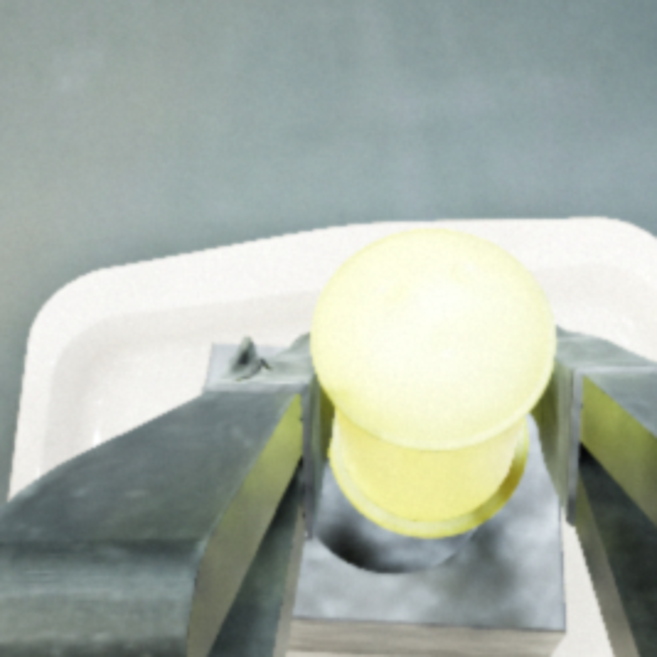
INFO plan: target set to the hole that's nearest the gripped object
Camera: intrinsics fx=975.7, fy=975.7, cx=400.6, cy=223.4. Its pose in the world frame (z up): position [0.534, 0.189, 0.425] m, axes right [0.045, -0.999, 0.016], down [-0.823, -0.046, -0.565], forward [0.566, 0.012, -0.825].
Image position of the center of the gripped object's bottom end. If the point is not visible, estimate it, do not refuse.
[427, 437]
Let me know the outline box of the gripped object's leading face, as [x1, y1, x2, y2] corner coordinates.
[327, 346, 527, 539]
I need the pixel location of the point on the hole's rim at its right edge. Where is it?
[489, 482]
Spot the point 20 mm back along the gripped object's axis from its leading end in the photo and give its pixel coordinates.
[430, 392]
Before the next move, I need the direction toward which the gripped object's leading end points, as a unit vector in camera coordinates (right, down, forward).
[0.00, 0.53, 0.85]
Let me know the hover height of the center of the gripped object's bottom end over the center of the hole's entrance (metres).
0.0142
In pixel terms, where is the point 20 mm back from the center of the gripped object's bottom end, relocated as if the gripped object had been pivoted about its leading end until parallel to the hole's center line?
[432, 387]
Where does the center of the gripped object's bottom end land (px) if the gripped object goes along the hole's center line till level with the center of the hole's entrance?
[424, 467]
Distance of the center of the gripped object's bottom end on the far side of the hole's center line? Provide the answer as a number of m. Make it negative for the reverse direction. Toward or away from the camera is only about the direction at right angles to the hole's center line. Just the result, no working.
0.0019
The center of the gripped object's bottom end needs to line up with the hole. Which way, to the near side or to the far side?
near side
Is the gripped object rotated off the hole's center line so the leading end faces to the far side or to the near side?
far side
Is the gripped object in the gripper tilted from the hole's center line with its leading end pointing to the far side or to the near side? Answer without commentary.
far side
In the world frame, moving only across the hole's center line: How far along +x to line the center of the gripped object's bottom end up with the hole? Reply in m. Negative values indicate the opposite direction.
-0.0018
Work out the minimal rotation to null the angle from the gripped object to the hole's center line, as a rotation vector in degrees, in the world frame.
[1, 2, 0]
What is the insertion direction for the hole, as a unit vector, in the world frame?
[0.00, 0.00, -1.00]
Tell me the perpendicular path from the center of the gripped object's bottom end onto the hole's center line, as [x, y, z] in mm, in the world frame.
[-1.8, 5.7, 0.0]
